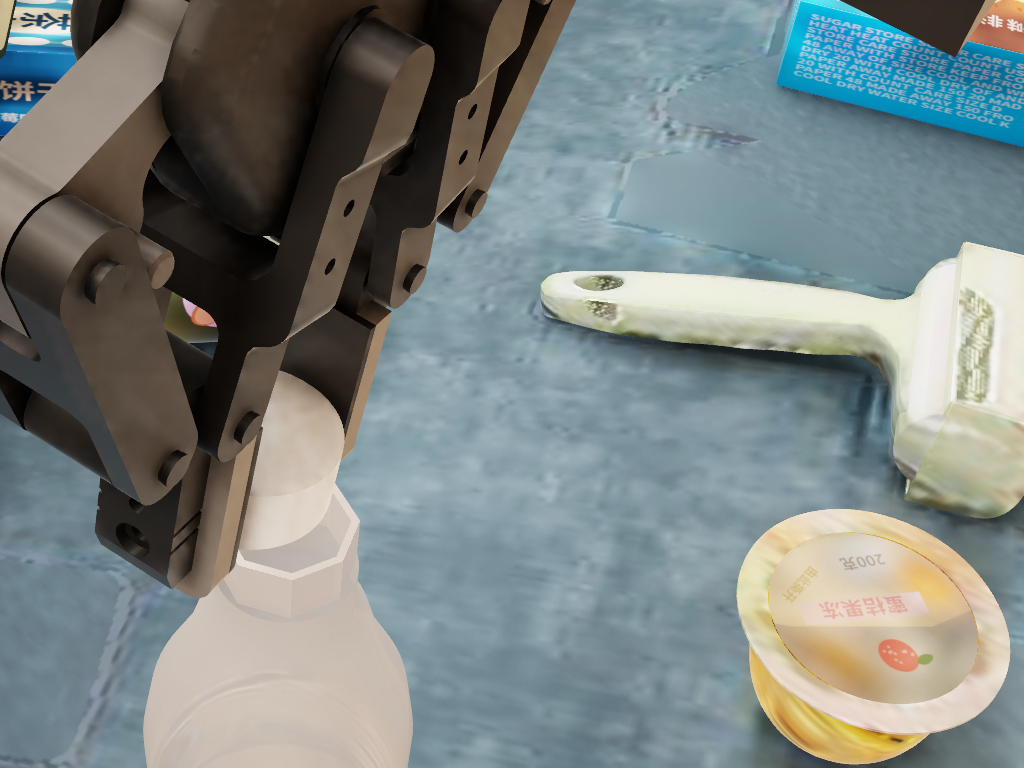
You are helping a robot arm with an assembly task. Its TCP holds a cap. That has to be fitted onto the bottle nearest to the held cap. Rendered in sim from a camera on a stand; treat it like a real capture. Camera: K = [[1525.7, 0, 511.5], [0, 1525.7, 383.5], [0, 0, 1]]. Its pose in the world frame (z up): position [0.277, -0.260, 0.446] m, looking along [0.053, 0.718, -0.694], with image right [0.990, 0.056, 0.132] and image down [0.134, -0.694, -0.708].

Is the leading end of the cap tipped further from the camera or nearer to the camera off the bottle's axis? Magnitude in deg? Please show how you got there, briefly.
Leading end at (242, 481)
10 mm back along its center line: (250, 440)
If it were straight, that would be at (243, 441)
The difference has a component of 1.1 px further from the camera
At about 4.42 px/mm, that's 1.1 / 4.42 = 0.2 mm
Its rear end leans asin(0.2 / 10) = 1° that way, so its leading end points nearer to the camera
Answer: nearer, 1°
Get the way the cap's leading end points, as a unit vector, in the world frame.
[-0.11, -0.04, -0.99]
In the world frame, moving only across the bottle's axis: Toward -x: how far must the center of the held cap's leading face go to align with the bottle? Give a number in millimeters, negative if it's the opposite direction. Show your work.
Move to the right ≈ 8.0 mm, along [0.99, 0.15, 0.00]
Move further from the camera ≈ -0.5 mm, along [-0.15, 0.99, 0.00]
x: 8.0 × 0.99 + -0.5 × -0.15 = 8.0 mm
Answer: -8.0
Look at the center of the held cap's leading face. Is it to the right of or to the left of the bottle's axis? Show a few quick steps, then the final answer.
Leading end at (242, 481), bottle at (288, 523)
Gap along the axis ≈ 10.4 mm
Pushed straight on, it lands at (242, 520)
Its miss has a component of 46.0 px to the left
Scale that way ≈ 5.77 px/mm
Offset = 46.0 / 5.77 = 8.0 mm
Answer: left
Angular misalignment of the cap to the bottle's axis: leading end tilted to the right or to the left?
left
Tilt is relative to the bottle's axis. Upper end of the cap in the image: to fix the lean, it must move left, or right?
left
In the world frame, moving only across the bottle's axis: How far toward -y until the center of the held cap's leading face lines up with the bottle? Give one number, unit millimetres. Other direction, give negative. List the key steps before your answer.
Move to the right ≈ 8.0 mm, along [0.99, 0.15, 0.00]
Move further from the camera ≈ -0.5 mm, along [-0.15, 0.99, 0.00]
y: 8.0 × 0.15 + -0.5 × 0.99 = 0.7 mm
Answer: -0.7
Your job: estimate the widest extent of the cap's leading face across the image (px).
180 px
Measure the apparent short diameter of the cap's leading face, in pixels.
130 px
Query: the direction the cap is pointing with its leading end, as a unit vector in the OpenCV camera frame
[-0.25, 0.72, 0.65]
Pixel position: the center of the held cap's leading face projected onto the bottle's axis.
(290, 484)
